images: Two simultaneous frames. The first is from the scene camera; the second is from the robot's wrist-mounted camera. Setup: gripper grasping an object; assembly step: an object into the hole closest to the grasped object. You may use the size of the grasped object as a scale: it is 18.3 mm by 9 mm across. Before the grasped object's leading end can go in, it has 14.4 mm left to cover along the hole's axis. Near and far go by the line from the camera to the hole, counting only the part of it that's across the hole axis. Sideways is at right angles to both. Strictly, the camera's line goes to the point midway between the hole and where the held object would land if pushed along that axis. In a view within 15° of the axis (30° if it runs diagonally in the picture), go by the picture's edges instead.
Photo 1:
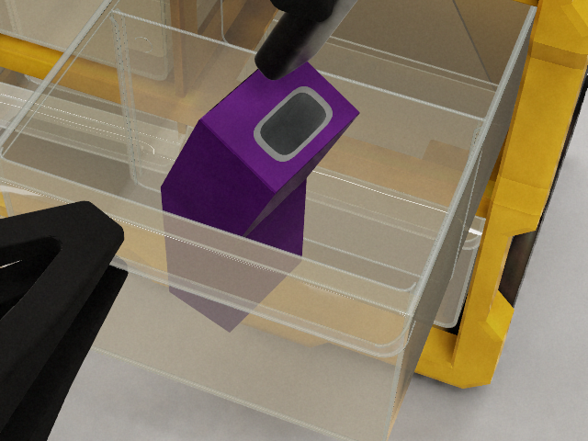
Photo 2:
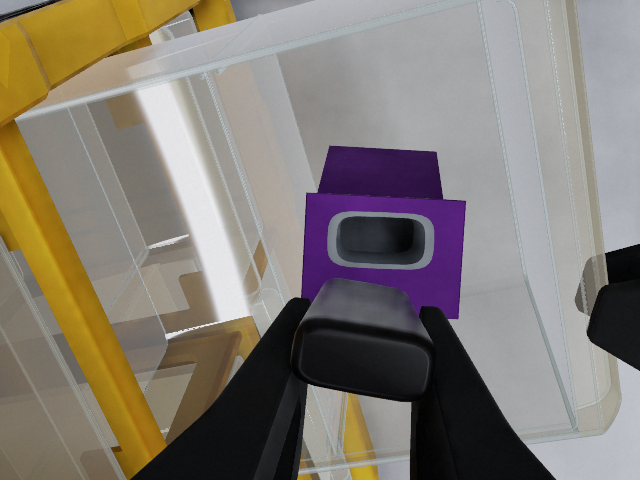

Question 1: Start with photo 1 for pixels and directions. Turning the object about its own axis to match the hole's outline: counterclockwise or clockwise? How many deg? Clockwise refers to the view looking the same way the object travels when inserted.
counterclockwise, 7.4°

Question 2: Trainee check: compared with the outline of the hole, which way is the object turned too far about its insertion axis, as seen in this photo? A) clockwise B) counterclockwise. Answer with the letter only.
A

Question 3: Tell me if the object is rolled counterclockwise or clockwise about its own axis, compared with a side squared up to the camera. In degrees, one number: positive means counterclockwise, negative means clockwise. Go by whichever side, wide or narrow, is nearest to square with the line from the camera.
-18.2

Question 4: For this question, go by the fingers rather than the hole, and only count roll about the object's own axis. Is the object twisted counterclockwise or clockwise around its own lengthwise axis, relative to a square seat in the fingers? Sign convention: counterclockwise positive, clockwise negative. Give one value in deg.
-6.8

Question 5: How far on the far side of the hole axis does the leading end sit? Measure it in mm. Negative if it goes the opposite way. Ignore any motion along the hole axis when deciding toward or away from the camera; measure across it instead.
+5.5

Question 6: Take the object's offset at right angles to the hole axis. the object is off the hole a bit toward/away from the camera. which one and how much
away, 5.5 mm

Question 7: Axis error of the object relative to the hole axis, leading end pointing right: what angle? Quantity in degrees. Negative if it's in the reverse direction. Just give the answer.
-1.7
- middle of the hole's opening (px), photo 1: [293, 123]
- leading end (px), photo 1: [284, 56]
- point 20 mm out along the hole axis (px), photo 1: [320, 87]
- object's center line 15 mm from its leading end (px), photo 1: [306, 26]
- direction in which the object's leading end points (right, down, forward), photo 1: [-0.35, 0.36, 0.87]
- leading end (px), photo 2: [364, 303]
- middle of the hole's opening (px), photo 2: [380, 240]
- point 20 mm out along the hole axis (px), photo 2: [383, 247]
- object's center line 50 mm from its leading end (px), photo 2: [363, 349]
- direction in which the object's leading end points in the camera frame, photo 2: [0.06, -0.04, 1.00]
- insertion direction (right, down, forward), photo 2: [0.05, -0.06, 1.00]
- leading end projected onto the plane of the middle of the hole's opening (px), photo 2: [363, 293]
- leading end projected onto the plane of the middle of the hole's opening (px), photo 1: [267, 83]
